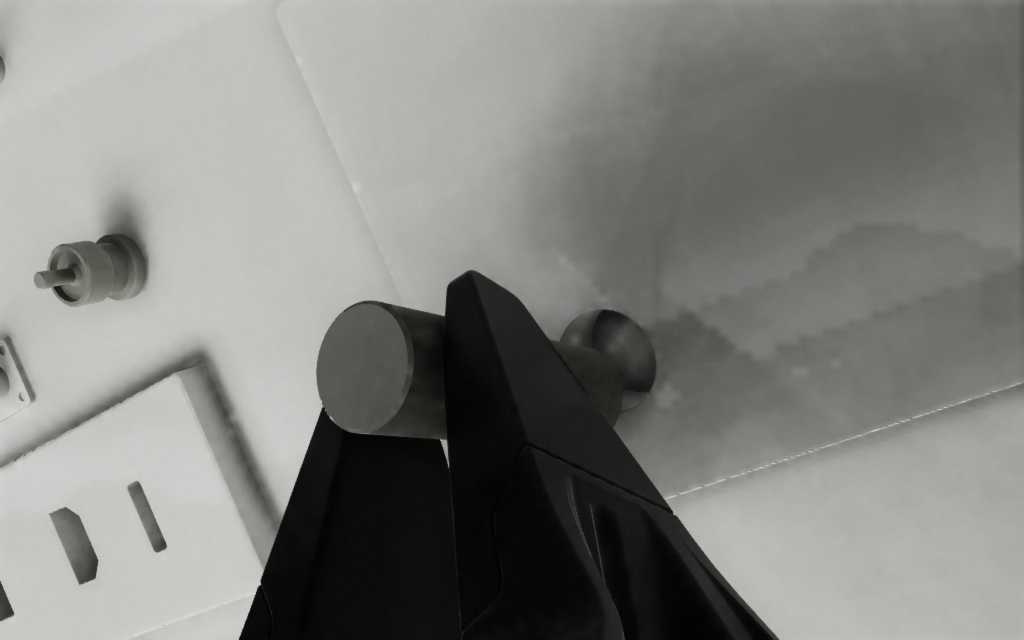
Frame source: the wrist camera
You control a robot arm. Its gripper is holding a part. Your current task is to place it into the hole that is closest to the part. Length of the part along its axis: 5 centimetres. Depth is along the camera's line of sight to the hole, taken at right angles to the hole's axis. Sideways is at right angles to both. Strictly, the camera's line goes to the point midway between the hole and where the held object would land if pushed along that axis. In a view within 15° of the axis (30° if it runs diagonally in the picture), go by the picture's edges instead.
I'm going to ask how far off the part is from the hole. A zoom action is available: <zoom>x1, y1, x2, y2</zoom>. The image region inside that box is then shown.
<zoom>360, 230, 770, 640</zoom>
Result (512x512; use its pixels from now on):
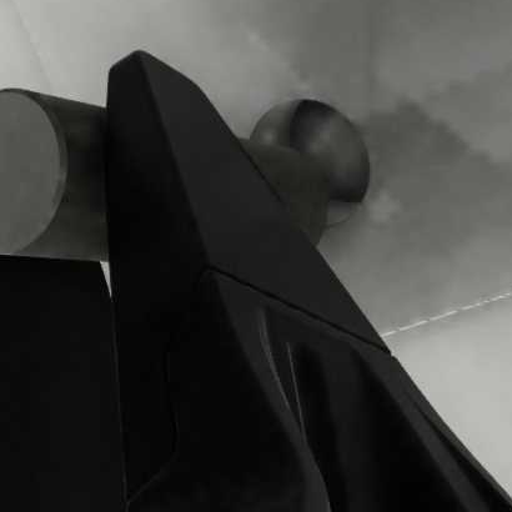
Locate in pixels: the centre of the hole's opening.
(306, 164)
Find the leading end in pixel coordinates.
(274, 209)
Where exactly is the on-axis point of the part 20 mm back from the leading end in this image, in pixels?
(181, 196)
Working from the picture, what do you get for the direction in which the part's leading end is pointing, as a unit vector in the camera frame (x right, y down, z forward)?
[0.58, 0.14, 0.80]
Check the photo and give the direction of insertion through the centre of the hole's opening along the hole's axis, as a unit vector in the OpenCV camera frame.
[0.47, -0.18, 0.87]
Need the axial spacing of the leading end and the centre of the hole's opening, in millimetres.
4.3
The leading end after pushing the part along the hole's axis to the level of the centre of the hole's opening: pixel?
(288, 201)
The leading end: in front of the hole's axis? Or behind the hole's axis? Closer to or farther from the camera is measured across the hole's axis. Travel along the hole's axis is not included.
behind
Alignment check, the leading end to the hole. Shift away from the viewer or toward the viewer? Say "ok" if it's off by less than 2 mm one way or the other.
toward
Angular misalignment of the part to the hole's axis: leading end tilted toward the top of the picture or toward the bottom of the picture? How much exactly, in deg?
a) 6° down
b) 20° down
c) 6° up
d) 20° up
b
